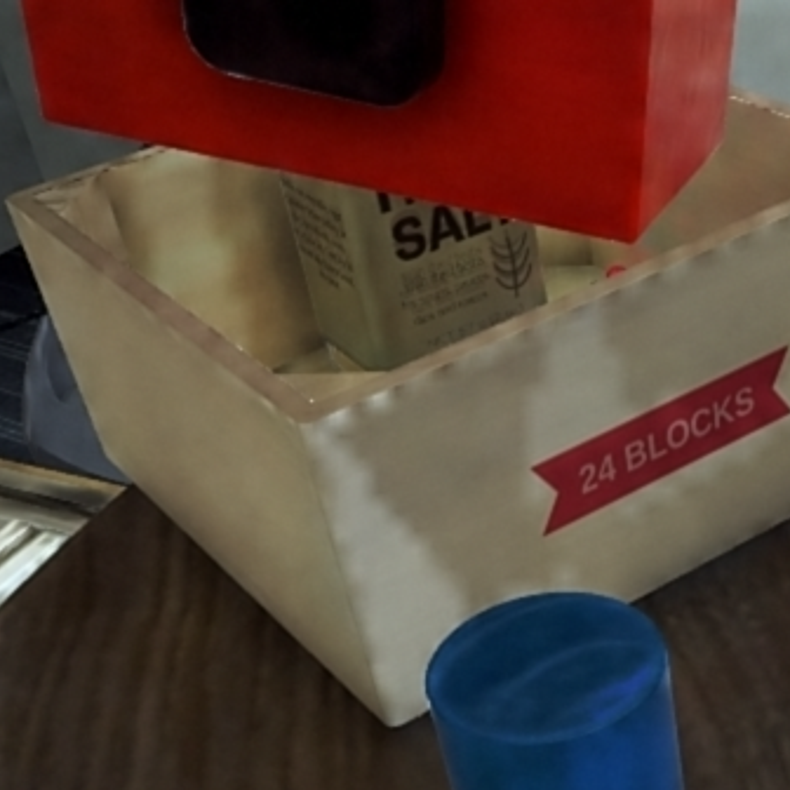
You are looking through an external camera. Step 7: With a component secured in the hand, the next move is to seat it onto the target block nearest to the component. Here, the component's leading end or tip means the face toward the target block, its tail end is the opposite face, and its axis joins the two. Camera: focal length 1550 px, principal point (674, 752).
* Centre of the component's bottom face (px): (394, 134)
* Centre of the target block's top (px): (544, 662)
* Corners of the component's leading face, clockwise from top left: (37, 123), (198, 41), (724, 144), (634, 249)
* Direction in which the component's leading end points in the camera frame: [-0.09, 0.75, 0.65]
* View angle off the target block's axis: 52°
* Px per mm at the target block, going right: 8.3
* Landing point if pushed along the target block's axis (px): (497, 624)
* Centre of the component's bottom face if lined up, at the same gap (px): (449, 161)
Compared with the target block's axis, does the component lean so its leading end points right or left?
Left
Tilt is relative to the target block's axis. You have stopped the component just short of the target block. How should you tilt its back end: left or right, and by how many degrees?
Left, 10°
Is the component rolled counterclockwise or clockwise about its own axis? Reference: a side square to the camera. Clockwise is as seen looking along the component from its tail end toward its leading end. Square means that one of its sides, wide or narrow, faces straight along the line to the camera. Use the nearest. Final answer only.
Clockwise
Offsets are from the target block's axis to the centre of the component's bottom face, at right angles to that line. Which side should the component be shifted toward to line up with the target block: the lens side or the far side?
the lens side
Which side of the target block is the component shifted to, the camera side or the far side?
The far side, 9.5 mm.
